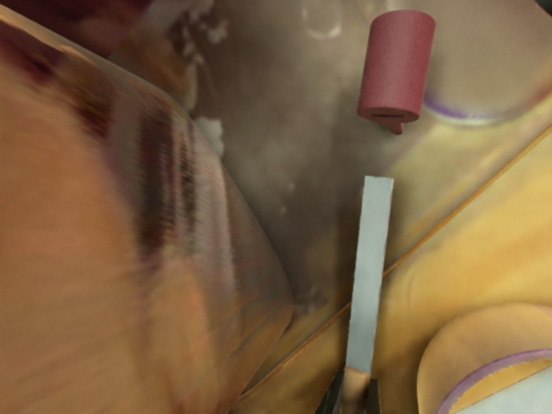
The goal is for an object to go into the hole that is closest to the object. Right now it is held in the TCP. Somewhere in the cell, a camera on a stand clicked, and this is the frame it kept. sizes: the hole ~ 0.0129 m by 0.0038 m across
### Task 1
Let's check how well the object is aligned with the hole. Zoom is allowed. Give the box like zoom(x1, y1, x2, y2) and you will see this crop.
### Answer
zoom(280, 50, 470, 240)
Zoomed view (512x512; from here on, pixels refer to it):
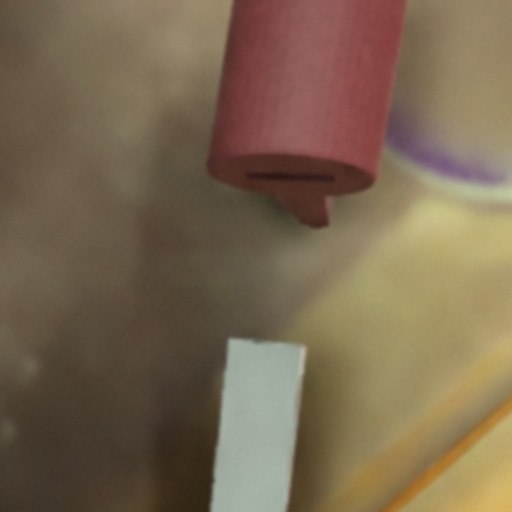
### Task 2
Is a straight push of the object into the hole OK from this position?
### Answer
Not yet. Tilt the object's back end 3 degrees left and 9 degrees towards the camera, pivoting on its leading end. Turn it 2 degrees clockwise, as seen from its back end. Shift the object 0.1 cm left and 0.2 cm towards the camera. Then push it straight in.
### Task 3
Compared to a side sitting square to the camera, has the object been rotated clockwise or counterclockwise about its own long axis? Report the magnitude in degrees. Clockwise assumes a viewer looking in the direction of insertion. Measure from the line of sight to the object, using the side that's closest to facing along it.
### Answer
counterclockwise, 12 degrees
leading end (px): (266, 341)
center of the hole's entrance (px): (288, 176)
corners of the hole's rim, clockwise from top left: (242, 172), (332, 175), (334, 181), (247, 178)
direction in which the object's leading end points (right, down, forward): [0.06, -0.98, -0.19]
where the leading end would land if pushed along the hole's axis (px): (293, 180)
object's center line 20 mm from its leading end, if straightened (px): (245, 469)
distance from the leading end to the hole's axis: 0.2 cm
